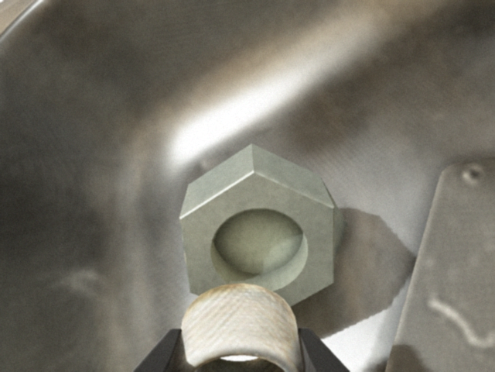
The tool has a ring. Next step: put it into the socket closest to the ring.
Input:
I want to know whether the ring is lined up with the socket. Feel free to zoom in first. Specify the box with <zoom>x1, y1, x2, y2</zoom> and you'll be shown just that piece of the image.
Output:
<zoom>110, 122, 360, 372</zoom>
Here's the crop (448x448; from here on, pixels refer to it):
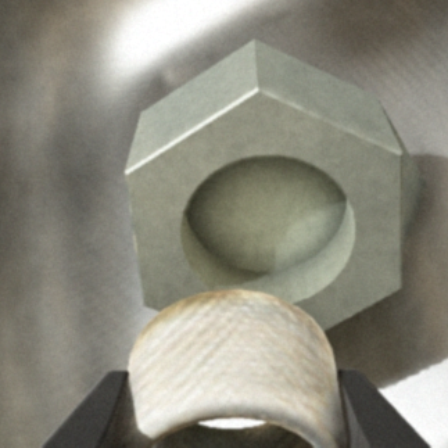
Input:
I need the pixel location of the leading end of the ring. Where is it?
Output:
(231, 367)
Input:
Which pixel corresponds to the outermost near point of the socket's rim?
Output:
(265, 154)
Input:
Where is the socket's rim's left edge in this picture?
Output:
(180, 237)
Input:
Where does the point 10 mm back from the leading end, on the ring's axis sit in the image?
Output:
(232, 423)
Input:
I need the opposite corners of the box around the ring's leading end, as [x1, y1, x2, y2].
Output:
[129, 287, 333, 439]
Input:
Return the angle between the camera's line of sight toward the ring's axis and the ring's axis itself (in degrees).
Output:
45
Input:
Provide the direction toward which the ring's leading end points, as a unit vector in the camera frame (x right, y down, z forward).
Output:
[-0.02, -0.46, 0.89]
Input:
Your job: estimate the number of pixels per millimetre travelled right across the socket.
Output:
5.4
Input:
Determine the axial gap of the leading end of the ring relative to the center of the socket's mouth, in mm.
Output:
35.8
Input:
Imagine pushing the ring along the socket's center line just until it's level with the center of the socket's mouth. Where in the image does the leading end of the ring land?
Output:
(232, 238)
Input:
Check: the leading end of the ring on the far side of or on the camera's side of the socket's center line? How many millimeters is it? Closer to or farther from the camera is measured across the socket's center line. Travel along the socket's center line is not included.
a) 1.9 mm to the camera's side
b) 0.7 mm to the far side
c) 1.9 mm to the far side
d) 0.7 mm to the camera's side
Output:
b
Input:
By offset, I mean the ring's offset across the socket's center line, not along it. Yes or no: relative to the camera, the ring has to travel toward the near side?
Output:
Yes
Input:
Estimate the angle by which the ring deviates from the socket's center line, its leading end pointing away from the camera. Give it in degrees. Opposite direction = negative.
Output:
-5
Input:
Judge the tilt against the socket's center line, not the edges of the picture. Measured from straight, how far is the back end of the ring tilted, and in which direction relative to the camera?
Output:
5°, away from the camera
